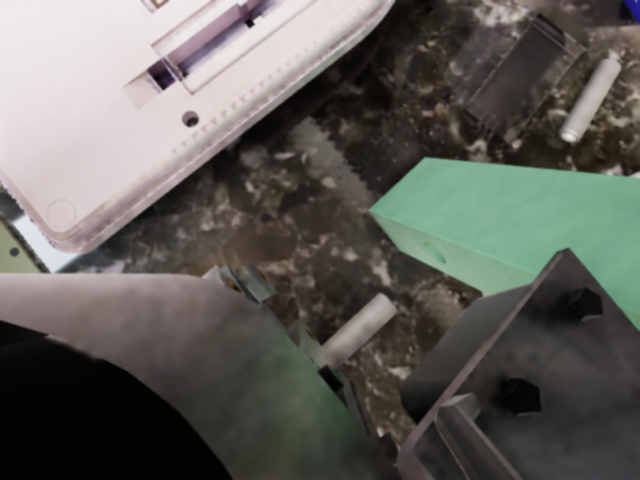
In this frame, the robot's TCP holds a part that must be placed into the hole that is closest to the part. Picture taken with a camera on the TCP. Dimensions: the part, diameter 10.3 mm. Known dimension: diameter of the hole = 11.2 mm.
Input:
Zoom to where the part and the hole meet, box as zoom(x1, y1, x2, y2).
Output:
zoom(290, 200, 480, 390)
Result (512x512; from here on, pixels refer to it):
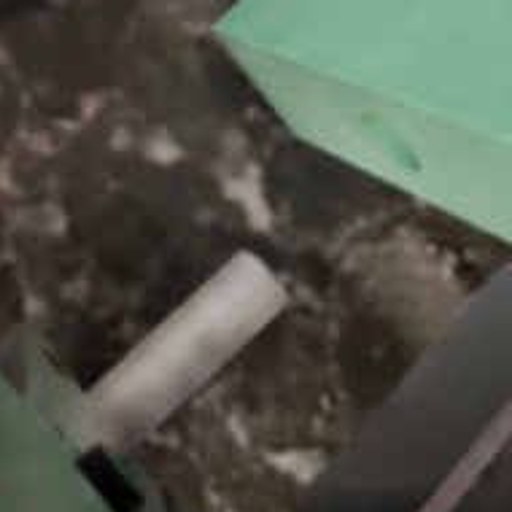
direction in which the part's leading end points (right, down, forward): [0.75, -0.66, 0.12]
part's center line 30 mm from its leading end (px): (118, 412)
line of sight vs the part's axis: 82°
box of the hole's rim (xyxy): [360, 112, 420, 170]
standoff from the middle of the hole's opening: 24.1 mm
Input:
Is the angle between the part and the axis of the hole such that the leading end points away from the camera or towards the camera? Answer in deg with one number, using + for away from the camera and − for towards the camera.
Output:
2
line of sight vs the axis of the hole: 75°
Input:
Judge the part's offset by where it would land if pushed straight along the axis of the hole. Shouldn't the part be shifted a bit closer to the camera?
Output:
Yes
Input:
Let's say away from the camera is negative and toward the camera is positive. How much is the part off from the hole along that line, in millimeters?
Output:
-11.7 mm
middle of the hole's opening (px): (390, 141)
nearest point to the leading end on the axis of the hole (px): (267, 259)
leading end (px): (268, 273)
